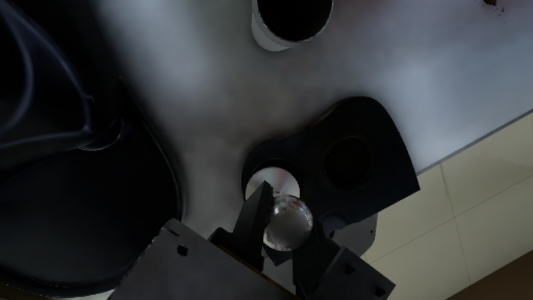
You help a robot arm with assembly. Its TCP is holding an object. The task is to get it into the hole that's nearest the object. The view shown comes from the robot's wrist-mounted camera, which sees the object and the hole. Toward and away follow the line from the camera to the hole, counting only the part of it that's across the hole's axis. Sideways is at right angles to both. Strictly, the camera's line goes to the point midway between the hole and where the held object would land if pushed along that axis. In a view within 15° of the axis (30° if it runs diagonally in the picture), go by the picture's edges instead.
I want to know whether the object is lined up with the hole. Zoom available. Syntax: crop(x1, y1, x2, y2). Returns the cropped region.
crop(200, 120, 350, 270)
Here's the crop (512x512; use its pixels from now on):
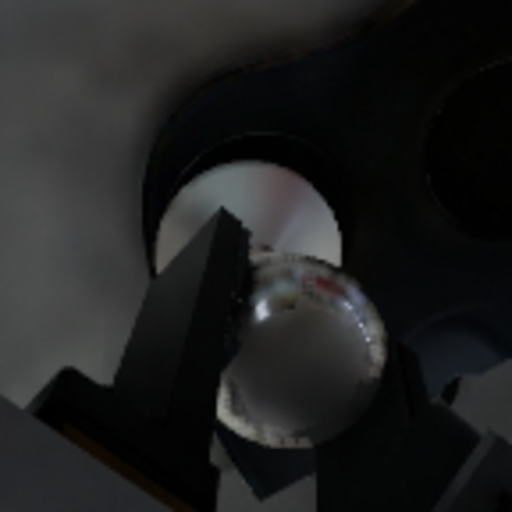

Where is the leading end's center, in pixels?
(247, 250)

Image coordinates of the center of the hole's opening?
(260, 230)

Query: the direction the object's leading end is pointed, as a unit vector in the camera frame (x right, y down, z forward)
[-0.11, -0.12, 0.99]

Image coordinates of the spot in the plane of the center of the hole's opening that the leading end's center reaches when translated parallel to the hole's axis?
(241, 237)

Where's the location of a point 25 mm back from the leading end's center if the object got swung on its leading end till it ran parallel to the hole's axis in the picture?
(264, 286)

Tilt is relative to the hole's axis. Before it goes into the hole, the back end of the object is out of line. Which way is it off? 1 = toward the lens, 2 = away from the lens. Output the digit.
1

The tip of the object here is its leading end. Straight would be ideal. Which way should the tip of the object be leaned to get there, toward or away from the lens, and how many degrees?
Toward the lens, 7.9°

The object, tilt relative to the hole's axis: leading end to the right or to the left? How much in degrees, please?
0.5 degrees right

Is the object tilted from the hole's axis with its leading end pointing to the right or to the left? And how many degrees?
0.5 degrees right
